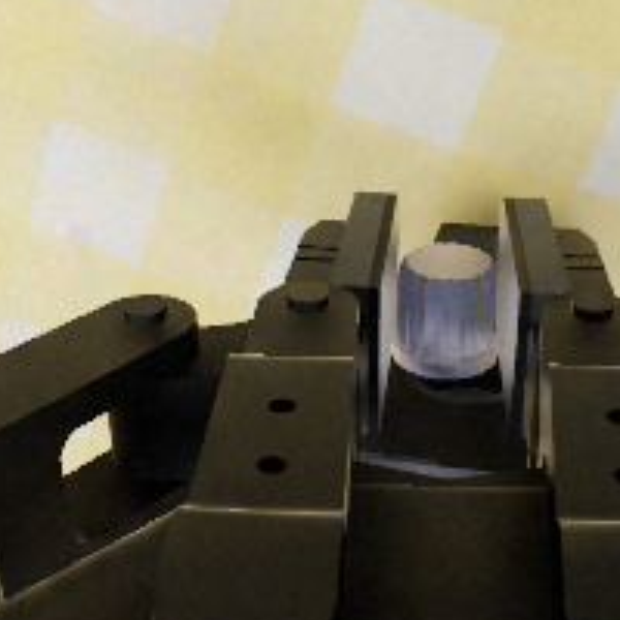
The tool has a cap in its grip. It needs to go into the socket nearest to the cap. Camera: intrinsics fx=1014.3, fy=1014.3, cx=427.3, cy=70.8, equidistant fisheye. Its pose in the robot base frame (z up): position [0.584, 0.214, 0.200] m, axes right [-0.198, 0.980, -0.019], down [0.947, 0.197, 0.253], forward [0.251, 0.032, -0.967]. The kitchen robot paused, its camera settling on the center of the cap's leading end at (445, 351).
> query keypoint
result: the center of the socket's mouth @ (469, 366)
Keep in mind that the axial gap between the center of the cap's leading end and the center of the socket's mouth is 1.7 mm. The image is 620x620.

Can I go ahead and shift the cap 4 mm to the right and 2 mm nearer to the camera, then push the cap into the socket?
Yes. It's already straight, so go ahead.
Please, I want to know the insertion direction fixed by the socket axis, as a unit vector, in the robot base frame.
[0.98, 0.19, 0.00]
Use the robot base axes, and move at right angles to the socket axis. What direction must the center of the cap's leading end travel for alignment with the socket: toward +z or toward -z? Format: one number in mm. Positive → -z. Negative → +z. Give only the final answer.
-2
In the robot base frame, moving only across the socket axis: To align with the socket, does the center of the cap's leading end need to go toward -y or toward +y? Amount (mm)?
+y, 4 mm
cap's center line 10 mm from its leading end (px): (447, 297)
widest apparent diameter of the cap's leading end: 106 px
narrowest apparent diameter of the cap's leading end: 53 px
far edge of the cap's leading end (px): (446, 326)
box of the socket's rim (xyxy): [413, 339, 525, 396]
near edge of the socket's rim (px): (468, 397)
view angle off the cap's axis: 60°
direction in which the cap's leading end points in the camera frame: [-0.03, 0.97, 0.25]
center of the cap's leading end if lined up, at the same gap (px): (469, 357)
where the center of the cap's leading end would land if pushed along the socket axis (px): (444, 360)
